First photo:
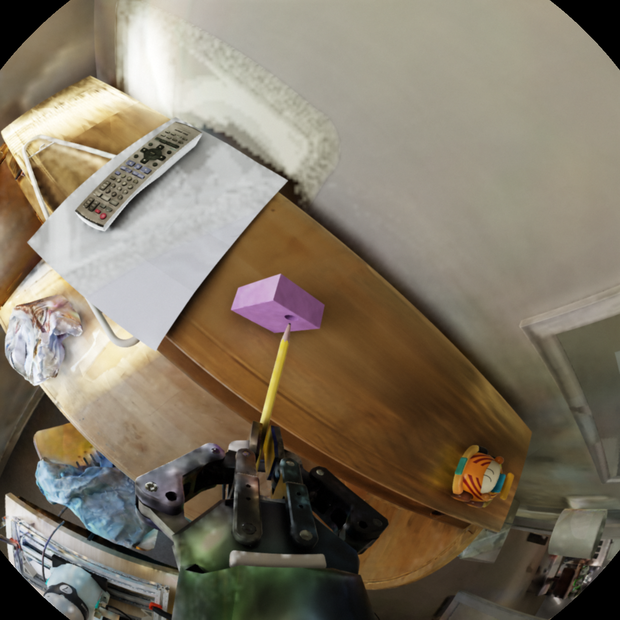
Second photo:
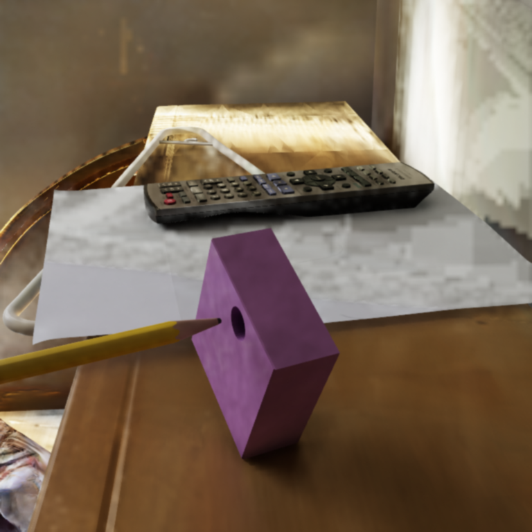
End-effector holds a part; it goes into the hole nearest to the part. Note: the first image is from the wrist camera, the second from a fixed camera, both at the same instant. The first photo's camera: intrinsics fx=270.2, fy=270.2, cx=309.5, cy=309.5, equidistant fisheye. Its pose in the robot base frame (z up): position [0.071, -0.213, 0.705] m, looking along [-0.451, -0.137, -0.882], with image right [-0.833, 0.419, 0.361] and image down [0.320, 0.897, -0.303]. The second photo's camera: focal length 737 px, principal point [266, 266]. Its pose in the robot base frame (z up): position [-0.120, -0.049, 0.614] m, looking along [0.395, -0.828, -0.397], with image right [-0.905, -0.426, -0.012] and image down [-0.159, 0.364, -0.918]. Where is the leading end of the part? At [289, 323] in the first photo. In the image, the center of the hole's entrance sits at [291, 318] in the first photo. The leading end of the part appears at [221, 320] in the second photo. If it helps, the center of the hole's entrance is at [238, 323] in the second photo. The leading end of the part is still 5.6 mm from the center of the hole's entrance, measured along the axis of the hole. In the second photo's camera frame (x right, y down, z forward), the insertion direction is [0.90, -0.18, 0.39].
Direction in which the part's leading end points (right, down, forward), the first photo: [0.22, -0.90, 0.38]
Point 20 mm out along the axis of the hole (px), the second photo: [182, 336]
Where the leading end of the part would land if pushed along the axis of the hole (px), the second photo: [236, 316]
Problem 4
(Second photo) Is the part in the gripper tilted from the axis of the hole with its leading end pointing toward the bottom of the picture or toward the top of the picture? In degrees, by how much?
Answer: 0 deg
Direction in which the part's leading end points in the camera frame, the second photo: [0.91, -0.19, 0.37]
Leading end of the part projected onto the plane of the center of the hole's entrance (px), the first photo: [291, 316]
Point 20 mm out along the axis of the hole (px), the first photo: [285, 340]
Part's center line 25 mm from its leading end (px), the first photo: [282, 351]
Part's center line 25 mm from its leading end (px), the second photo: [149, 337]
